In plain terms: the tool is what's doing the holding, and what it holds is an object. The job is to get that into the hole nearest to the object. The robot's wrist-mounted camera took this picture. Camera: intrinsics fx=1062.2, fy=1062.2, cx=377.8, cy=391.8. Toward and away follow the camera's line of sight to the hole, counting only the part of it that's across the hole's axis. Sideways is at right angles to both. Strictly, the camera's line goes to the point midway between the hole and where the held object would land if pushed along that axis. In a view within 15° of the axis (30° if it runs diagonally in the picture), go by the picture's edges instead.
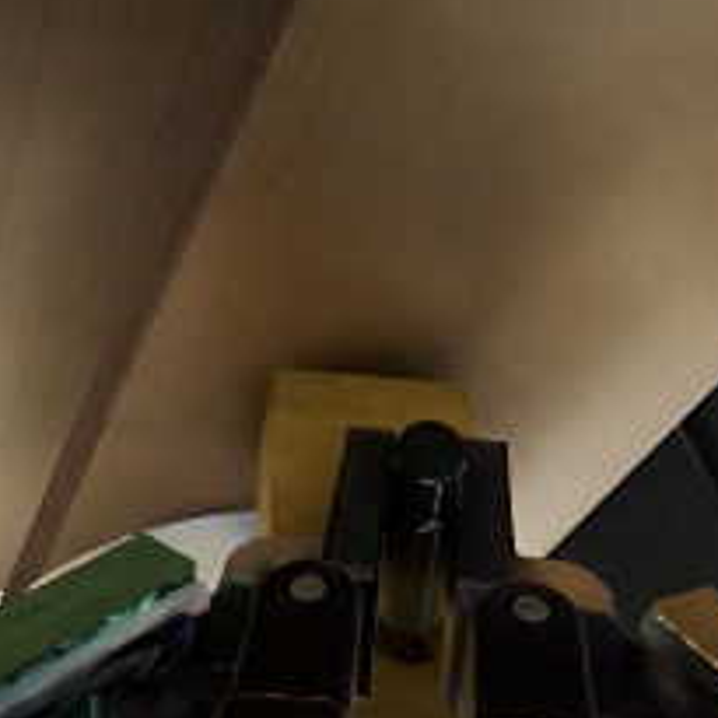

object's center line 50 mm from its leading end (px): (428, 464)
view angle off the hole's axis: 30.5°
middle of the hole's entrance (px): (408, 623)
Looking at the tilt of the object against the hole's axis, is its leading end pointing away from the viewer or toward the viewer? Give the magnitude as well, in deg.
away, 11.3°
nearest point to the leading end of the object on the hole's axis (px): (411, 616)
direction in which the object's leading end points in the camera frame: [-0.02, 0.53, 0.85]
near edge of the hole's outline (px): (393, 660)
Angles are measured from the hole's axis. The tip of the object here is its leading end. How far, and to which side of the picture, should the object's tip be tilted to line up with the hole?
5.6° to the left
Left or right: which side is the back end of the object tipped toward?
Left
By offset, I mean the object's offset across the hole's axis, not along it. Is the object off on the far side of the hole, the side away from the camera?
Yes
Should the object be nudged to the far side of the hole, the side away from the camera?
No
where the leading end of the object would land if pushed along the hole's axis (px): (408, 609)
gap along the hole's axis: 3 mm
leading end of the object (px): (411, 602)
